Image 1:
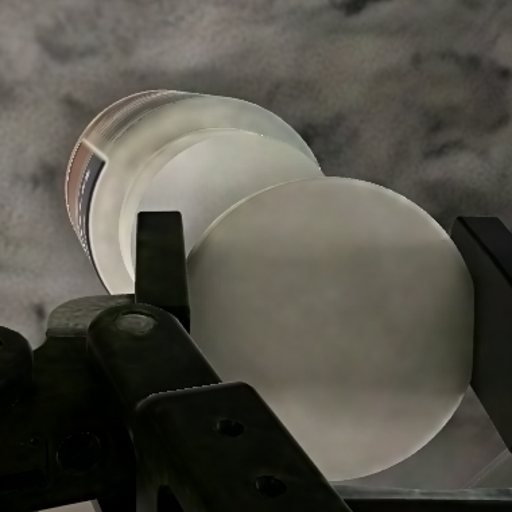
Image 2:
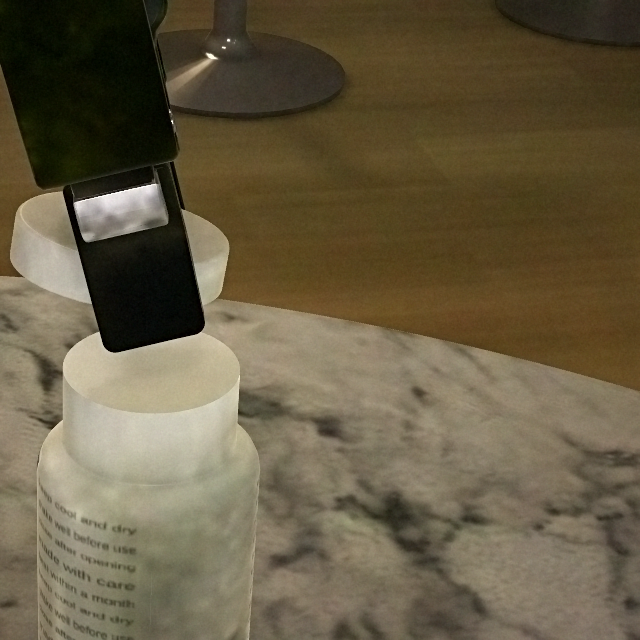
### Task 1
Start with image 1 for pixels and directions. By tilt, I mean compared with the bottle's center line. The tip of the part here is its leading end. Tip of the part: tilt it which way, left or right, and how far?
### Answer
7° to the left
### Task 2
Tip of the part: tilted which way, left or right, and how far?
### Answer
7° to the right
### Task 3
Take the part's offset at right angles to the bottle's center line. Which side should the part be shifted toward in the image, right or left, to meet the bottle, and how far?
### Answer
Left, 6.2 mm
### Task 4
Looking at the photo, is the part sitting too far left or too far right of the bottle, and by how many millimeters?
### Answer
Too far right, 6.2 mm
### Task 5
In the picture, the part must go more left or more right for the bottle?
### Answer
More left
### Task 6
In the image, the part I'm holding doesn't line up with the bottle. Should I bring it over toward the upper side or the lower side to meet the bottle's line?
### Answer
upper
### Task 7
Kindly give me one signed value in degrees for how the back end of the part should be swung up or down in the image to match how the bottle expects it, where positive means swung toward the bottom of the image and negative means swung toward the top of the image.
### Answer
+8°
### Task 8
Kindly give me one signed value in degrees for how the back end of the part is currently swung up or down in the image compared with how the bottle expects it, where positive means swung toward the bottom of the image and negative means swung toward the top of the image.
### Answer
-8°
